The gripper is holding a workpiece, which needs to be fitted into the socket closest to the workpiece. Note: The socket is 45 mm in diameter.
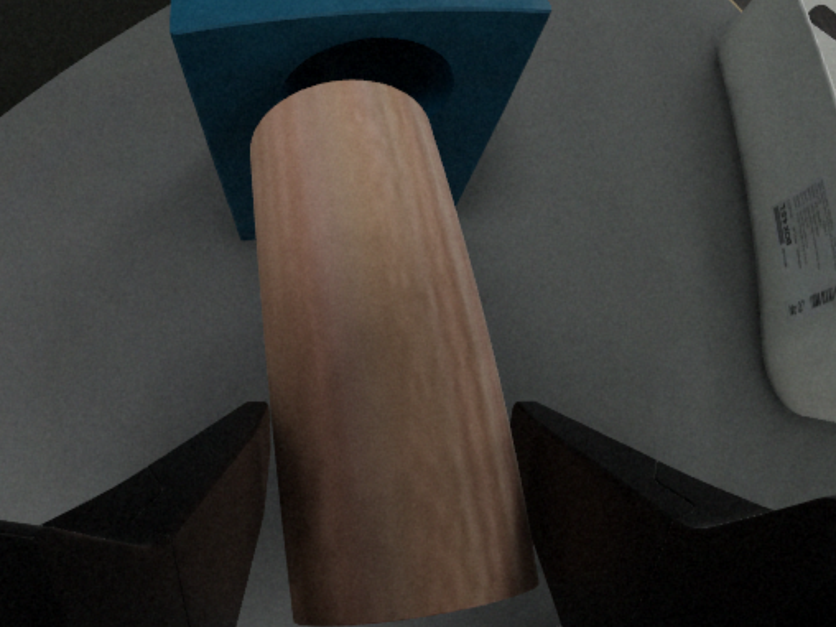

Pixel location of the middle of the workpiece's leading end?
[341, 146]
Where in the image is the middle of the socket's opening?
[367, 95]
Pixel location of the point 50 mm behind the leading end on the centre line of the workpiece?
[375, 337]
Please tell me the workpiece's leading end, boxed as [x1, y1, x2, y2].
[250, 79, 429, 200]
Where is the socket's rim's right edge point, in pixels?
[454, 83]
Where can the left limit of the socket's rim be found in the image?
[281, 110]
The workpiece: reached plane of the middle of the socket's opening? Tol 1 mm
No
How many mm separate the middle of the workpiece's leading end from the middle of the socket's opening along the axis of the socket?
16 mm
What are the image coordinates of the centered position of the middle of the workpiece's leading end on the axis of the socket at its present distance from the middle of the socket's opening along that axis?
[377, 146]
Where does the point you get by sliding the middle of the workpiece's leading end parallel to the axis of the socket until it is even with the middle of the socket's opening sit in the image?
[332, 94]
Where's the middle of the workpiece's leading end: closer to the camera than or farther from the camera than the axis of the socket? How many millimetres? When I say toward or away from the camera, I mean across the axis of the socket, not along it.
Closer, 3 mm
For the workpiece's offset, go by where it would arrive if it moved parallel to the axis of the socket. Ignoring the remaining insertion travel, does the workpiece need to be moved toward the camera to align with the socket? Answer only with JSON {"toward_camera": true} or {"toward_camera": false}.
{"toward_camera": false}
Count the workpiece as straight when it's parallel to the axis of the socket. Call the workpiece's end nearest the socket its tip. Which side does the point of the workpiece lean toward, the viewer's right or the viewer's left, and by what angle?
The viewer's left, 2°
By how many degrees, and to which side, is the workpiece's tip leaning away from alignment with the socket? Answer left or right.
2 degrees, left
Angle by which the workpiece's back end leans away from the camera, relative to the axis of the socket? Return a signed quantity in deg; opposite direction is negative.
-11
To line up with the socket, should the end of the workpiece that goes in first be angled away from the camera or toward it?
toward
